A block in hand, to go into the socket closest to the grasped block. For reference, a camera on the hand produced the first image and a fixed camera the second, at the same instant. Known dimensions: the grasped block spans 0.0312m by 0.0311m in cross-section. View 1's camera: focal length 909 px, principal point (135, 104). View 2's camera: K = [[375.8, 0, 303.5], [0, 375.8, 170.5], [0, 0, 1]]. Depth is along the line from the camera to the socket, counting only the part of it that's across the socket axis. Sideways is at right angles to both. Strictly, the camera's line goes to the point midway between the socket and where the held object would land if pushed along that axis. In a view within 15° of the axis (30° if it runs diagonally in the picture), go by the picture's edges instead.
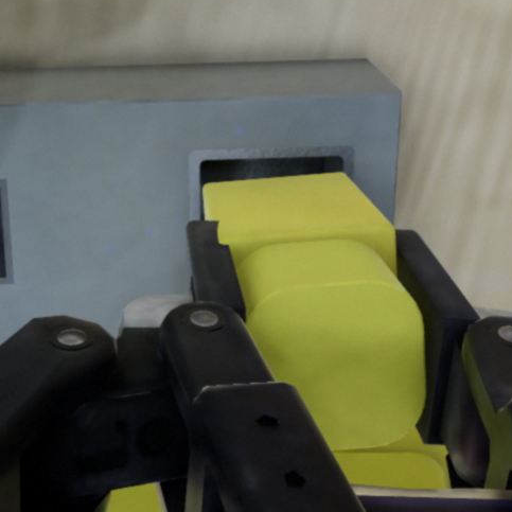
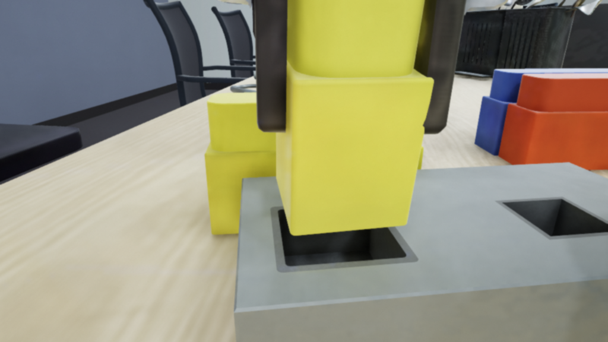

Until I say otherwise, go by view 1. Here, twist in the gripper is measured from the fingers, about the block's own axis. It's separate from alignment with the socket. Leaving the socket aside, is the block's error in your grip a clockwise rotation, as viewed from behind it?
No
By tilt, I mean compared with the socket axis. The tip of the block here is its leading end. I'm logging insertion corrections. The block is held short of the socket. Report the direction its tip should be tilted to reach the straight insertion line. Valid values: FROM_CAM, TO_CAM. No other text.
TO_CAM
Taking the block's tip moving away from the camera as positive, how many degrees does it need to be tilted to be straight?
-7°
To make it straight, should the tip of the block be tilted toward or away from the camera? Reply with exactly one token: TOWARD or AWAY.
TOWARD
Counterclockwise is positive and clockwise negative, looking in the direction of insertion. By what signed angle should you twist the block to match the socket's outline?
-3°
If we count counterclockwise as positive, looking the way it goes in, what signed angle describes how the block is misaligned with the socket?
3°
